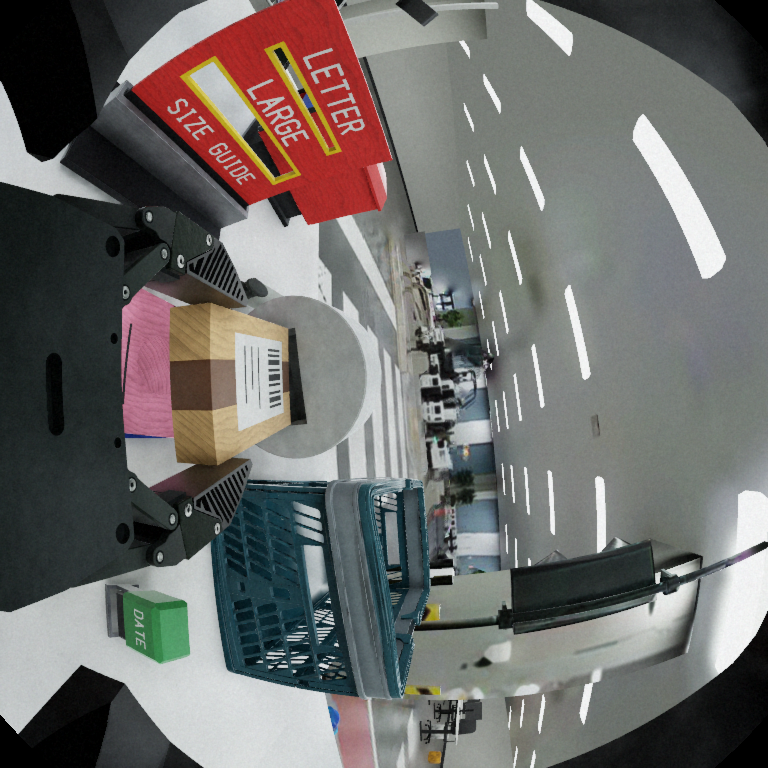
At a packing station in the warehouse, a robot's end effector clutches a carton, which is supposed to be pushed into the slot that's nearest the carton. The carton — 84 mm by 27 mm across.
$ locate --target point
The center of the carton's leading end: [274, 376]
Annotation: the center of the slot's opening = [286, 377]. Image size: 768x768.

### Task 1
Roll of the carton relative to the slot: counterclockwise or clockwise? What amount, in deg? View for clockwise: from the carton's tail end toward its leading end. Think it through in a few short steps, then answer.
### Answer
Across its leading end, its midline runs from [273, 329] to [276, 424]
Matched to the slot, that would run from [268, 329] to [281, 423]
So it's rolled about 6° clockwise
=> Clockwise, 6°

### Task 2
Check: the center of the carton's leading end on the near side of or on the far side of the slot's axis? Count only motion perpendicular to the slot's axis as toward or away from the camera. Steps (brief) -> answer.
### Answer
Leading end at [274, 376], slot at [286, 377]
Gap along the axis ≈ 4.7 mm
Pushed straight in, it lands at [277, 376]
Its miss has a component of 9.5 px to the far side
Scale that way ≈ 0.98 px/mm
Offset = 9.5 / 0.98 = 9.7 mm
=> Far side

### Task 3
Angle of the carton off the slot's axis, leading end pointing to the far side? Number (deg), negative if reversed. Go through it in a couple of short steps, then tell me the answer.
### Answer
If it were straight, the carton would be seen about 30° from end-on
It's seen about 20° from end-on
Its tail end leans 30 - 20 = 10° to the near side, so its leading end points to the far side
=> 10

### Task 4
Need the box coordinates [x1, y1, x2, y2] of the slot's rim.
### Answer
[268, 327, 307, 426]

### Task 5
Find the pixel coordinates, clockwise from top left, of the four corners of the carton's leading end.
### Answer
[259, 330], [288, 328], [290, 424], [262, 424]

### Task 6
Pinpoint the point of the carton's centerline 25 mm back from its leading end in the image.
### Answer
[264, 377]

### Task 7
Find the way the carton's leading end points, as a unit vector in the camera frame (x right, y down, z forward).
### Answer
[0.03, -0.05, 1.00]

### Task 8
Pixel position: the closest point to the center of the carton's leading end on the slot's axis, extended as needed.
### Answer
[284, 377]
